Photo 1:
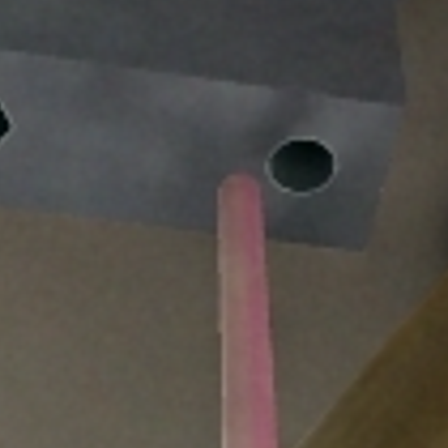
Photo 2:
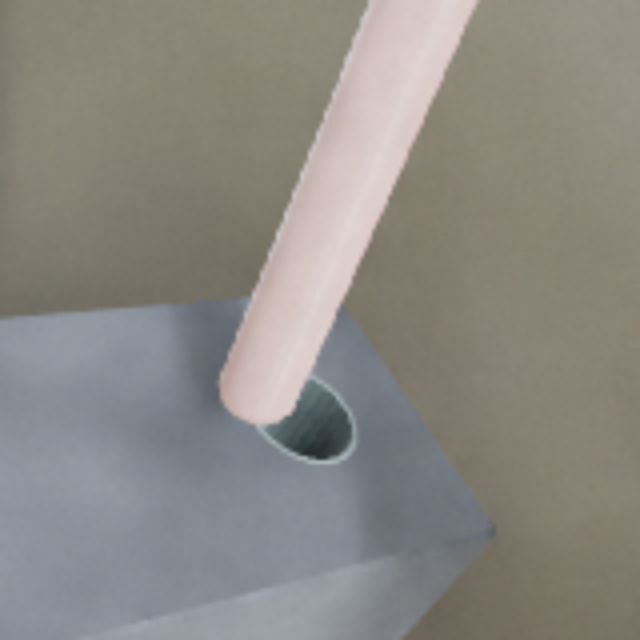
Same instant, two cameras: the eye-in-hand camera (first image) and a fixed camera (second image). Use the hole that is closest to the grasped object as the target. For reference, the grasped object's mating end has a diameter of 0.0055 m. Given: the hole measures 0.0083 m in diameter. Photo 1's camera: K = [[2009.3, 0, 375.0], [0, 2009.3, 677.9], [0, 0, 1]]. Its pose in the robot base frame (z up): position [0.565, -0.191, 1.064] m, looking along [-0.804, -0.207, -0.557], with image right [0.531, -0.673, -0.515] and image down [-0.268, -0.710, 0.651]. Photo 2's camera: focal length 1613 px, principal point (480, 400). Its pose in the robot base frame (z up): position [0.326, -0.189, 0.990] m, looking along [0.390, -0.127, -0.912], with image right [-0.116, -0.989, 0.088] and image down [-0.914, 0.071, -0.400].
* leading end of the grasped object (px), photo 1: (239, 186)
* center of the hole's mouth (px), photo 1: (302, 166)
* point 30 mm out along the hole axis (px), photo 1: (315, 330)
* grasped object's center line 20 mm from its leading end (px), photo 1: (242, 270)
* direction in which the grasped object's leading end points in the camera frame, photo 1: [-0.07, -0.68, 0.73]
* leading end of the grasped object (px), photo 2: (250, 408)
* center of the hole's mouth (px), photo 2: (301, 414)
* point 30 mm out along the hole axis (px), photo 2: (529, 104)
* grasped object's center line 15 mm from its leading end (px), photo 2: (328, 225)
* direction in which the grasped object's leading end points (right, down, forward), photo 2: [-0.39, 0.76, 0.52]
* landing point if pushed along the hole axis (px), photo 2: (224, 444)
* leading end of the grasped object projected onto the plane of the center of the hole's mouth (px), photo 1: (238, 166)

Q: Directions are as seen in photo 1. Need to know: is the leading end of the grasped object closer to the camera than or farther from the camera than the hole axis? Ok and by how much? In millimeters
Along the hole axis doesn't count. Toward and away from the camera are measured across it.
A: 0.5 mm closer

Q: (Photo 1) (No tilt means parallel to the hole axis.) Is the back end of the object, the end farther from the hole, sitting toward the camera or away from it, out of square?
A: Toward the camera

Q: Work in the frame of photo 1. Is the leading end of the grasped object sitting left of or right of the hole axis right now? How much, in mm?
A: 8.1 mm left
